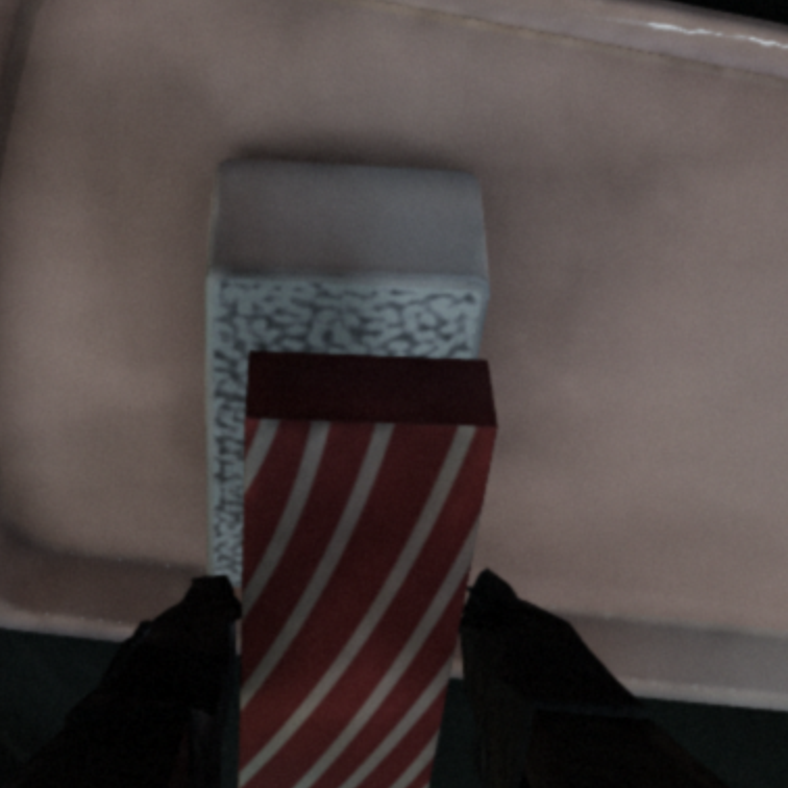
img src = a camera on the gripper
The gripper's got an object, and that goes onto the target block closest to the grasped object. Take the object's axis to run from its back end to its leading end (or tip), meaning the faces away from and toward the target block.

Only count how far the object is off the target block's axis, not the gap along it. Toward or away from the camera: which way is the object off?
Toward the camera
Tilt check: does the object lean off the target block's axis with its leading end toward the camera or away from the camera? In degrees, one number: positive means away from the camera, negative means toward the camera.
6.9
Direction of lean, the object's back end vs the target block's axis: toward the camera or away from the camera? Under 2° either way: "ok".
toward
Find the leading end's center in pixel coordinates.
[345, 589]
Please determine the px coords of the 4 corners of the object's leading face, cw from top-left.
[249, 342], [487, 352], [414, 765], [241, 761]
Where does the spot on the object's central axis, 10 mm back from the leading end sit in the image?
[346, 655]
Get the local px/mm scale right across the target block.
7.0
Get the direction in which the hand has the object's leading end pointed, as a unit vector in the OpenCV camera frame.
[-0.02, -0.70, 0.71]
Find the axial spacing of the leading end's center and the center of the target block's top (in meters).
0.032
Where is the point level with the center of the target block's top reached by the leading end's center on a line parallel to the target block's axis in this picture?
[344, 392]
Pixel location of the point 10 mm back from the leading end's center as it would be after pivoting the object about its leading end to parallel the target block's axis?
[345, 661]
